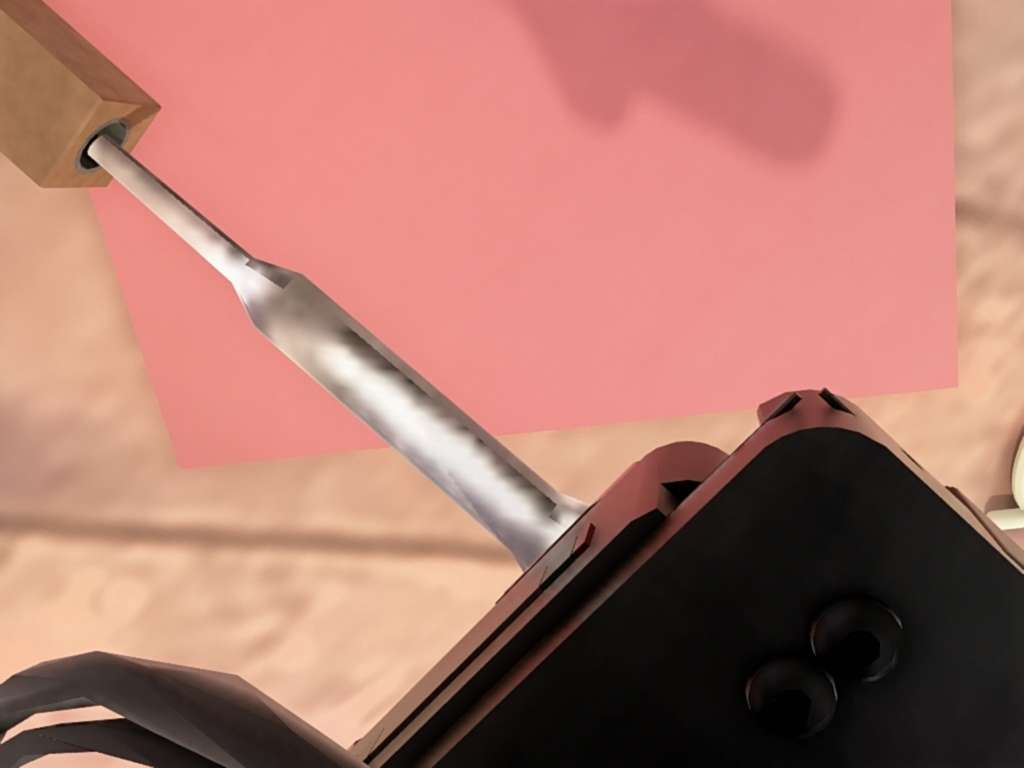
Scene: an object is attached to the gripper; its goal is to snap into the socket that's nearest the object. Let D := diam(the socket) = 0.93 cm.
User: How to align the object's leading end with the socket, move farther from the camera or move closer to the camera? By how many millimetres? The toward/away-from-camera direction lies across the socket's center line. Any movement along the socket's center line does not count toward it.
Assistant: Farther, 3 mm

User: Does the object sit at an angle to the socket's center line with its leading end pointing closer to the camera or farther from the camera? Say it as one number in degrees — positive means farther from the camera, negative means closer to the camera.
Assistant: -6

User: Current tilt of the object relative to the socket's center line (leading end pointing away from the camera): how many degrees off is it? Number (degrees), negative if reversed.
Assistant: -6

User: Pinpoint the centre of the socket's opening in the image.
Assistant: (103, 145)

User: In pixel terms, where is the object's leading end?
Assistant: (97, 144)

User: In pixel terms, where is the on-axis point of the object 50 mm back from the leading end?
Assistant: (353, 365)

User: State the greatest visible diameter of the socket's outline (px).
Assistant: 60 px

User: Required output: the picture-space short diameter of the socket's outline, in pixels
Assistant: 27 px

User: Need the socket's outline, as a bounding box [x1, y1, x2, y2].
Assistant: [79, 121, 126, 169]

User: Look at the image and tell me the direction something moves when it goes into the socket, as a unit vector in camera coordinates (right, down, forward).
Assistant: [-0.75, -0.66, 0.01]

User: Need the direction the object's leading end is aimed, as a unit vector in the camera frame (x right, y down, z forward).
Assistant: [-0.75, -0.66, -0.11]

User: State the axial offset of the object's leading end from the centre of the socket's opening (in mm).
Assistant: 0 mm

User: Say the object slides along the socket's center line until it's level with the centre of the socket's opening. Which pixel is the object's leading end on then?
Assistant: (95, 142)

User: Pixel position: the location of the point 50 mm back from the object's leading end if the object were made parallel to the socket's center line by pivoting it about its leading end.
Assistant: (348, 366)
